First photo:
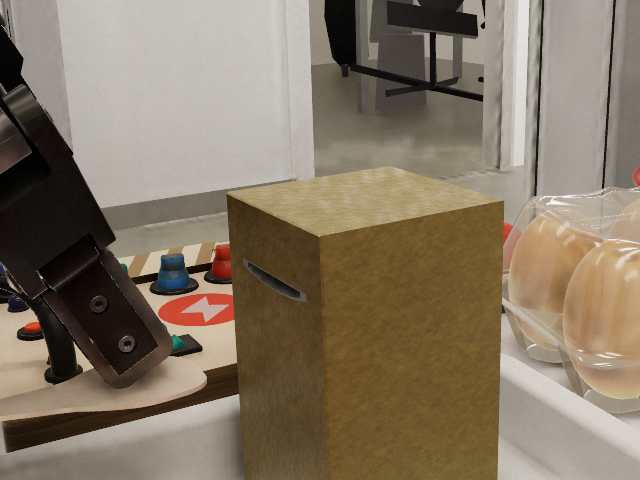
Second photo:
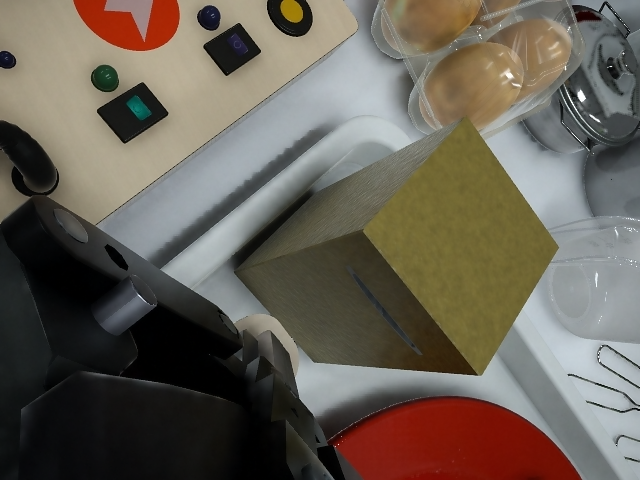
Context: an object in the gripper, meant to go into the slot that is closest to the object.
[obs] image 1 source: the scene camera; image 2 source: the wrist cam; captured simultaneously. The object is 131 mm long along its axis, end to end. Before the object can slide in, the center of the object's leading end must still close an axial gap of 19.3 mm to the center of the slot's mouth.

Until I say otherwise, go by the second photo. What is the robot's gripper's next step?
Swing the object's rear end 3 degrees right and 4 degrees farther from the camera, pivoting on its leading end. Shift the object 20 mm right and 21 mm closer to the camera. Then guide it straight in.
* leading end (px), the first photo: [201, 371]
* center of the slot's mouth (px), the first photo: [273, 282]
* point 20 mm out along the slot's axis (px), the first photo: [207, 296]
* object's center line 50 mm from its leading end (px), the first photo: [23, 402]
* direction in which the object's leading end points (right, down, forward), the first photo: [0.90, -0.11, 0.42]
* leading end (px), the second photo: [285, 331]
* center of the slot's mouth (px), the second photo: [382, 311]
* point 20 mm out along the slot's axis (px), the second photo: [346, 358]
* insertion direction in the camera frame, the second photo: [0.61, -0.64, 0.47]
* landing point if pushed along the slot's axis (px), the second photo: [320, 293]
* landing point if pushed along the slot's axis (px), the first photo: [260, 356]
